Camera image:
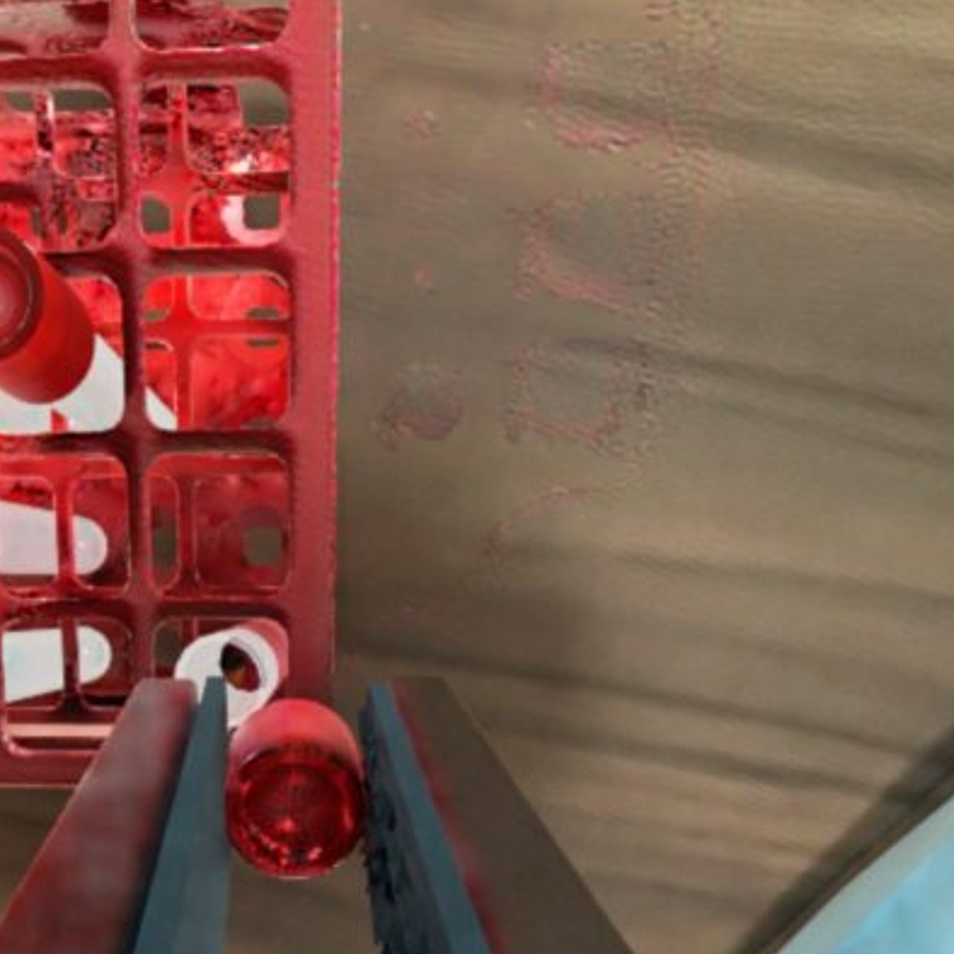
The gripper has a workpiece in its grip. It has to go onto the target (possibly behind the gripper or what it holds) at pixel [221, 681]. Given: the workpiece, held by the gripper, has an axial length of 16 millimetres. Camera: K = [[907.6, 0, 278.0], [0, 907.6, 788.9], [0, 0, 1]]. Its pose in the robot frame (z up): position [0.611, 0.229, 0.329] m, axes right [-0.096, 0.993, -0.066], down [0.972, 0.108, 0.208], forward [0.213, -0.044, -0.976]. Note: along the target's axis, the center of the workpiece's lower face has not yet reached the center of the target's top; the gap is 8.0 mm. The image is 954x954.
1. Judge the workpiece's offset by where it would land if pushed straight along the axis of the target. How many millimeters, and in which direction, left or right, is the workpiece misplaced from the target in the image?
9 mm, right
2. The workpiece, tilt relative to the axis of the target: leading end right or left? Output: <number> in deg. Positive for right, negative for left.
-4
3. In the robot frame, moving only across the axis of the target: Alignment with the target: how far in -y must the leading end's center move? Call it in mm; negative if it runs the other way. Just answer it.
10
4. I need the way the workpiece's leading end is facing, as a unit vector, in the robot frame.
[-0.13, -0.08, -0.99]
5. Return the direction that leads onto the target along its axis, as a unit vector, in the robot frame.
[0.00, 0.00, -1.00]
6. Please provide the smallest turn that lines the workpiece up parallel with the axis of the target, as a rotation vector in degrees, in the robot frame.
[4, -7, 0]
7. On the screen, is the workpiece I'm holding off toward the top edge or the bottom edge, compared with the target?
bottom
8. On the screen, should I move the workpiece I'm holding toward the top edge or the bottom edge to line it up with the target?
top
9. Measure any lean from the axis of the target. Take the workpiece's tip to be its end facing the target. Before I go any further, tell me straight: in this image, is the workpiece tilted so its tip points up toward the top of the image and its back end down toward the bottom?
Yes
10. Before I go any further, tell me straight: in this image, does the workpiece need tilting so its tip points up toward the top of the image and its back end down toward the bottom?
No
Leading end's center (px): (292, 761)
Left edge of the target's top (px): (173, 681)
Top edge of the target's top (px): (220, 632)
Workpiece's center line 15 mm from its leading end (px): (294, 810)
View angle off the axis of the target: 9°
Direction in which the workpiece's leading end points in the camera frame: [0.00, -0.34, 0.94]
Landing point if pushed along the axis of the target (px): (296, 749)
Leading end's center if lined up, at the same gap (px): (211, 688)
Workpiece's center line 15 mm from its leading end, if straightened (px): (284, 789)
